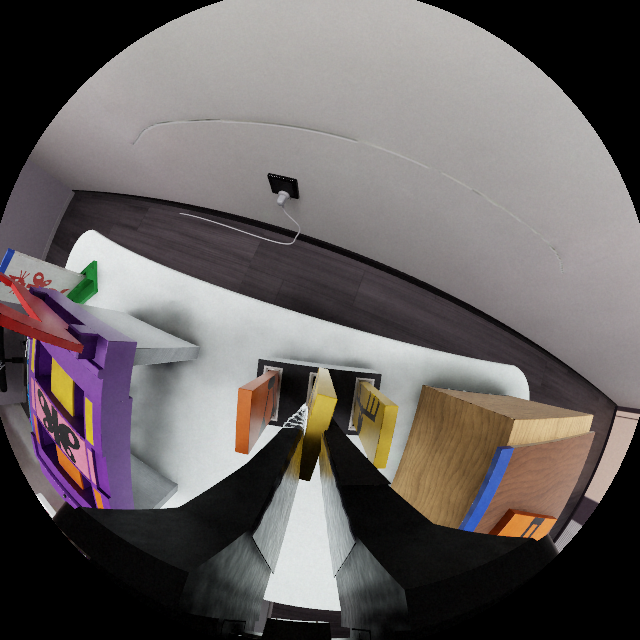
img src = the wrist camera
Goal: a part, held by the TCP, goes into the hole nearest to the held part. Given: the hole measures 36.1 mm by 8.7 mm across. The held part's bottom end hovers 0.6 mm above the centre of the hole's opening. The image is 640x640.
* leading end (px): [317, 390]
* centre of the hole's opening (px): [316, 400]
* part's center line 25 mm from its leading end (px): [316, 398]
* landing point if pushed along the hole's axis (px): [317, 390]
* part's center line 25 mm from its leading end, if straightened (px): [316, 398]
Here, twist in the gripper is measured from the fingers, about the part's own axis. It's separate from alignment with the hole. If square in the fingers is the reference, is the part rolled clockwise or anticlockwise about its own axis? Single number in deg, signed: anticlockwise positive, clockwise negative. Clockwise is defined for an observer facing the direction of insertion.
-13.1
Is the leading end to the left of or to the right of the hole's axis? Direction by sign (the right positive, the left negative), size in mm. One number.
0.9
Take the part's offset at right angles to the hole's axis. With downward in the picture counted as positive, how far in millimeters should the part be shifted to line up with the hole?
+8.0 mm
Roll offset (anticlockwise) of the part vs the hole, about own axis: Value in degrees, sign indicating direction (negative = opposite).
-9.4
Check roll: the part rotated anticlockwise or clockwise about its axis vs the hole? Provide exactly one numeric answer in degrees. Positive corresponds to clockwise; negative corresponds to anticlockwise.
9.4
